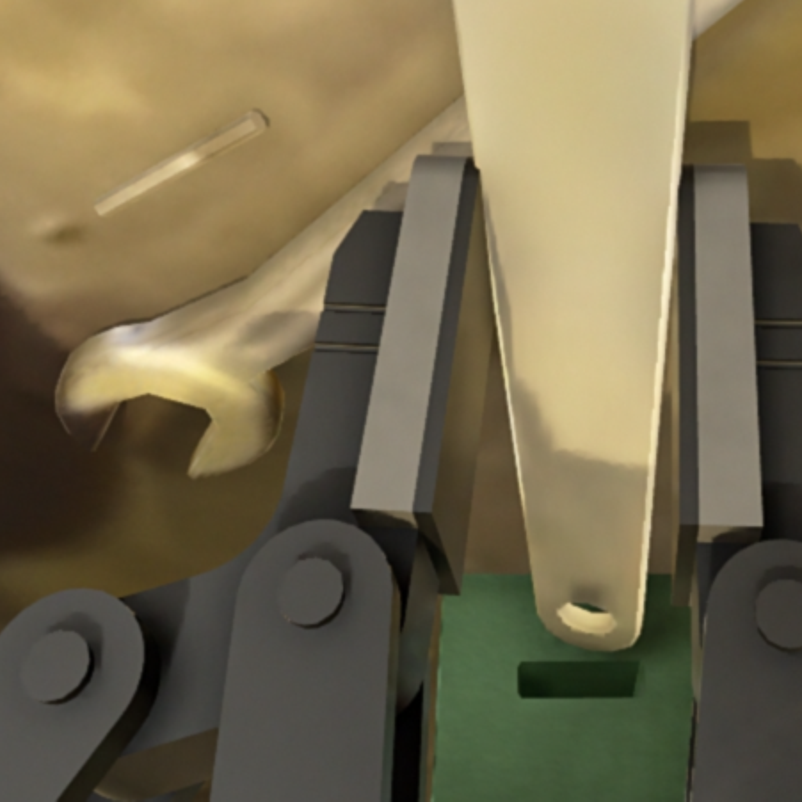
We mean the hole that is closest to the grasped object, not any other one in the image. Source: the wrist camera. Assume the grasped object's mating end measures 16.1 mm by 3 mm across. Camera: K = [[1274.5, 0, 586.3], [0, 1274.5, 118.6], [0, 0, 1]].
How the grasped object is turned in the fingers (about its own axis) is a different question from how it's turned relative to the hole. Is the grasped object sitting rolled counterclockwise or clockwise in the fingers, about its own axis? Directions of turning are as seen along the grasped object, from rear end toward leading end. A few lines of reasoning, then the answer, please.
Across its leading end, its midline runs from (562, 635) to (618, 647)
Square in the fingers, that would run from (561, 640) to (619, 642)
So it's rolled about 9° clockwise
Answer: Clockwise

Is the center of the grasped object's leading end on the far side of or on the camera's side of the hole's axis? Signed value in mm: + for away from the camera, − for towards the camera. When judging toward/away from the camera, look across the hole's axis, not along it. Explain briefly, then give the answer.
Leading end at (590, 641), hole at (581, 679)
Gap along the axis ≈ 1.3 mm
Pushed straight in, it lands at (589, 645)
Its miss has a component of 34.9 px away from the camera
Scale that way ≈ 6.79 px/mm
Offset = 34.9 / 6.79 = 5.1 mm
Answer: +5.1

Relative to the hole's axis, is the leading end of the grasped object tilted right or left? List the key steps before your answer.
Leading end at (590, 641)
50 mm back along its center line: (584, 444)
If it were straight, that would be at (616, 448)
The difference has a component of 32.6 px left
At about 8.36 px/mm, that's 32.6 / 8.36 = 3.9 mm
Its rear end leans asin(3.9 / 50) = 4° that way, so its leading end points right
Answer: Right

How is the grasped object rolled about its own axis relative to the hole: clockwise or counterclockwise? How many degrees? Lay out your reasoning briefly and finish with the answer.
Across its leading end, its midline runs from (562, 635) to (618, 647)
Matched to the hole, that would run from (561, 642) to (619, 640)
So it's rolled about 14° clockwise
Answer: 14 degrees clockwise

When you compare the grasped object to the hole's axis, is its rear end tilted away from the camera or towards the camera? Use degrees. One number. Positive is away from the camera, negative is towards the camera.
0
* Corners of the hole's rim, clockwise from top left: (517, 661), (644, 660), (646, 697), (517, 698)
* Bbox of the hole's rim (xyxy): [517, 660, 646, 698]
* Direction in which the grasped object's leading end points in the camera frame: [0.02, 0.75, 0.67]
